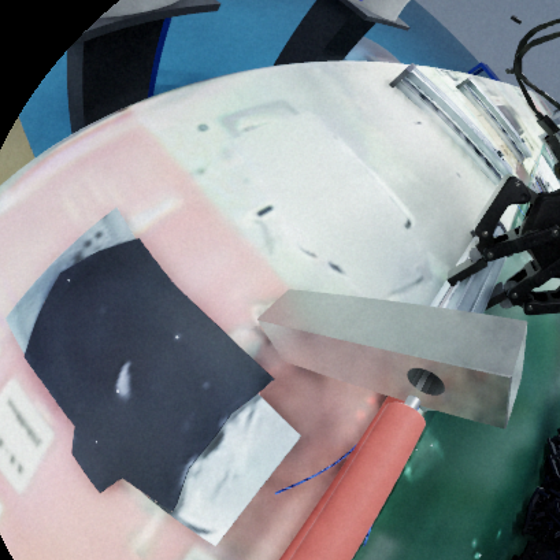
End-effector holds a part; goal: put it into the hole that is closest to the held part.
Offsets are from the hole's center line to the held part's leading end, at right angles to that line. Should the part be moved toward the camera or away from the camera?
away from the camera
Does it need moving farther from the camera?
Yes.
